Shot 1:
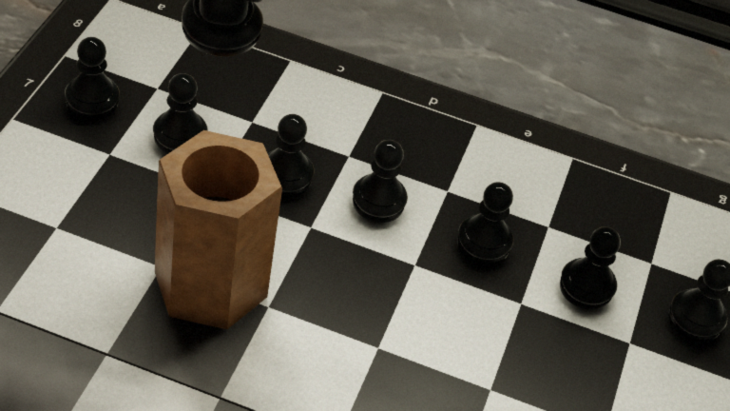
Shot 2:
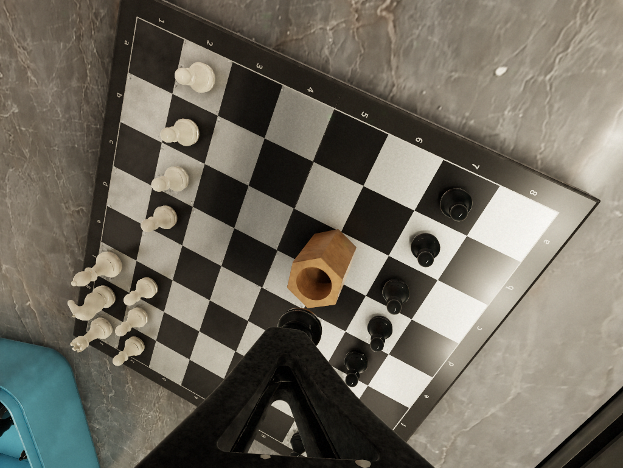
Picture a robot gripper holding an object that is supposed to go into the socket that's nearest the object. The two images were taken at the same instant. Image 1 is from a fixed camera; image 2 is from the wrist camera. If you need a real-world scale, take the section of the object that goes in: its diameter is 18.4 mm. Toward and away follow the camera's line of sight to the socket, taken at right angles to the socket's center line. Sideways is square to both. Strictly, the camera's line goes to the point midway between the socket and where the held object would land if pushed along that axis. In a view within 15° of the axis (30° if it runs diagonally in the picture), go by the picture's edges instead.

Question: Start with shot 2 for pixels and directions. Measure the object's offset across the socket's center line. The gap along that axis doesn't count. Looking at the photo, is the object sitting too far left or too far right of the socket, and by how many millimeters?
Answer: Too far right, 4.3 mm
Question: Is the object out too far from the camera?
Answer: No
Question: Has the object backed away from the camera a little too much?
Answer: No
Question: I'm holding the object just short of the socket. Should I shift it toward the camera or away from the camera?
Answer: I should shift it away from the camera.
